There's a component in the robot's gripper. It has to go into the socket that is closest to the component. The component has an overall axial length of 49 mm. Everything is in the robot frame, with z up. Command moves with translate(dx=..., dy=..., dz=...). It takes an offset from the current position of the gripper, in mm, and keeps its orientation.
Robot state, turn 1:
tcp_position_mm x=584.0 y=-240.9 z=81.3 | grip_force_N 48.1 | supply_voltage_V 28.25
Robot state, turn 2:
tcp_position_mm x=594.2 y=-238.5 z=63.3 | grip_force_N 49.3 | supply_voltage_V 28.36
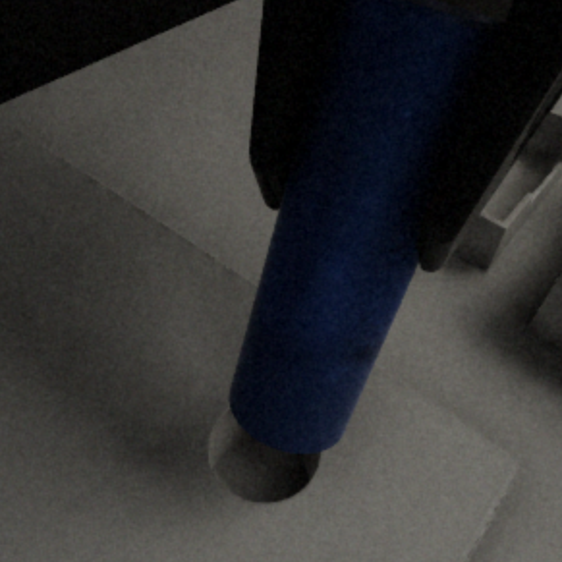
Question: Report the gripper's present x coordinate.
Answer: 594.2 mm

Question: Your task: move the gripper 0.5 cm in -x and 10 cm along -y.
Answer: translate(dx=-5.0, dy=-100.0, dz=0.0)
